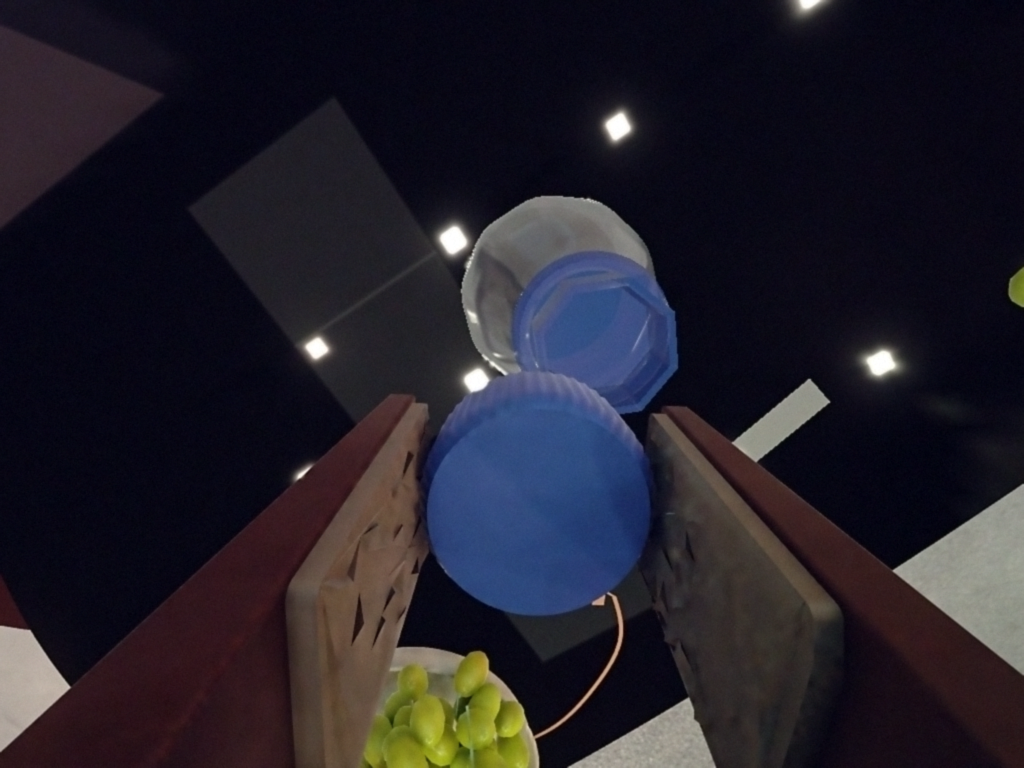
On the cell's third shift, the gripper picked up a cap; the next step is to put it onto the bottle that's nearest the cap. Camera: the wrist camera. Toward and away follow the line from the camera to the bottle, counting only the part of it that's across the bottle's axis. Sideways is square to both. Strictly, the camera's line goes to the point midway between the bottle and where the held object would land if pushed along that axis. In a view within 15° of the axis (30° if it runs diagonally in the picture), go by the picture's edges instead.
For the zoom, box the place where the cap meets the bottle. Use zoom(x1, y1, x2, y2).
zoom(260, 150, 770, 660)
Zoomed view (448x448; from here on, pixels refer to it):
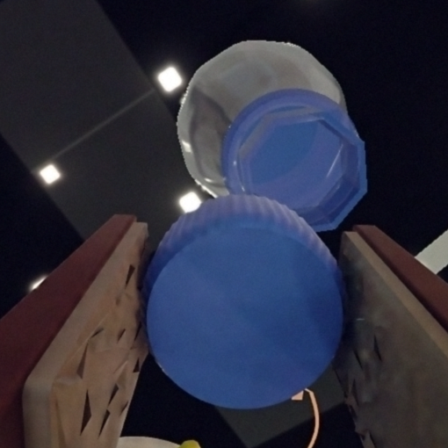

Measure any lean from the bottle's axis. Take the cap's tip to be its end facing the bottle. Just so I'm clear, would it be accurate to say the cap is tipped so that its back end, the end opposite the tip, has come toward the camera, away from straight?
Yes

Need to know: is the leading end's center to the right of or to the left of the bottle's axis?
Left

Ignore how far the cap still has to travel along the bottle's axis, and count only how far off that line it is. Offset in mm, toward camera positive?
-9 mm

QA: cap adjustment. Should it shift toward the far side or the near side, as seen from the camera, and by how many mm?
Near side, 9 mm

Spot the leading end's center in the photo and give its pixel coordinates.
(239, 279)

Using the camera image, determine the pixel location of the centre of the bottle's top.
(305, 176)

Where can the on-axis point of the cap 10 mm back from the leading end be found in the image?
(242, 303)

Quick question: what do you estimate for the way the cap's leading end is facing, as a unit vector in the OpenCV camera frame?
[0.00, -0.20, 0.98]

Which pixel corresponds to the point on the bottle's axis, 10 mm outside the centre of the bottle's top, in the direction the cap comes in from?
(317, 189)

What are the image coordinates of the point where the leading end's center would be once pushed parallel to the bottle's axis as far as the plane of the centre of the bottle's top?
(236, 252)

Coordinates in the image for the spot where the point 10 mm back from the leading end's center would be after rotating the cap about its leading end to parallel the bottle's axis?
(243, 308)
